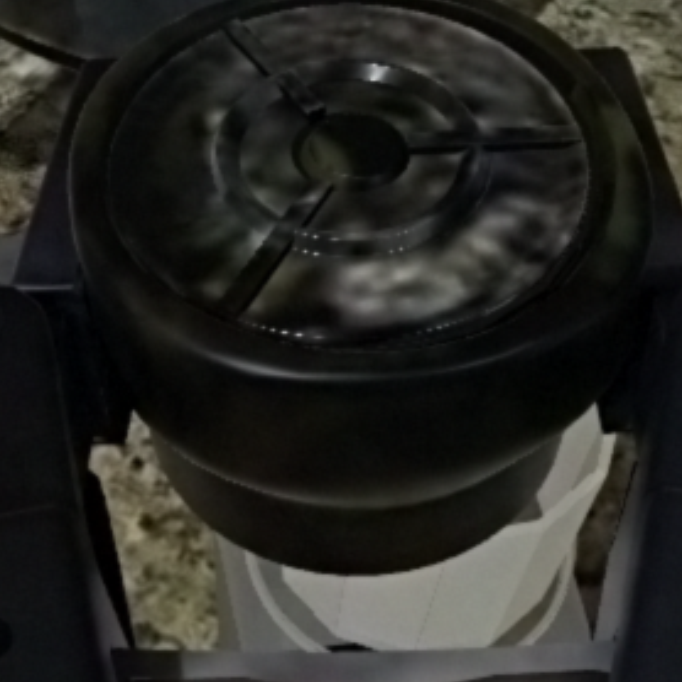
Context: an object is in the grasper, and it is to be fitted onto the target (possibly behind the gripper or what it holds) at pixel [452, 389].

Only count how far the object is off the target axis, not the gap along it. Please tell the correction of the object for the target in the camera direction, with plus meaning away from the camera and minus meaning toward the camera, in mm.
+6.3 mm

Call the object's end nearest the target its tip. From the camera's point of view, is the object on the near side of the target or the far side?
The near side.

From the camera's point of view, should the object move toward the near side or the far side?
Toward the far side.

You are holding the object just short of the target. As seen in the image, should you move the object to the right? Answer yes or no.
Yes

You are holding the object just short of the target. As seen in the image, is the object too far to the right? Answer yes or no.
No

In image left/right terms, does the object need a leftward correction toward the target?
No

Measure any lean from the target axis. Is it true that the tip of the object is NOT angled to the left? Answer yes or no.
yes
